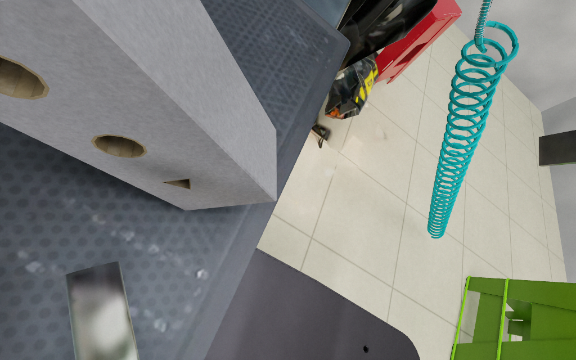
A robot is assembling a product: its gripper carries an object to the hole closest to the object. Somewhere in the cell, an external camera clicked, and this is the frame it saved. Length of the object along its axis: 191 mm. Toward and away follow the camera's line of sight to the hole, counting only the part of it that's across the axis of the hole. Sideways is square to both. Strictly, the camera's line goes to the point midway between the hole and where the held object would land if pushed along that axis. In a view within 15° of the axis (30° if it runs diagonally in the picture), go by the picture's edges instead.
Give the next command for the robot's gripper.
Swing the object's rear end 18° to the left and 3° nearer to the camera, pivoting on its leading end. Then slide it straight in.
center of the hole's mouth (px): [120, 146]
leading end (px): [93, 267]
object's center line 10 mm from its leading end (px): [99, 311]
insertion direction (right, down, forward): [-0.02, -0.93, 0.38]
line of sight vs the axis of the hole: 65°
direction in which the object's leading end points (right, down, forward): [-0.26, -0.95, 0.17]
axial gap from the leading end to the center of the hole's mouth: 32.0 mm
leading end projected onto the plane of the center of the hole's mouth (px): [119, 146]
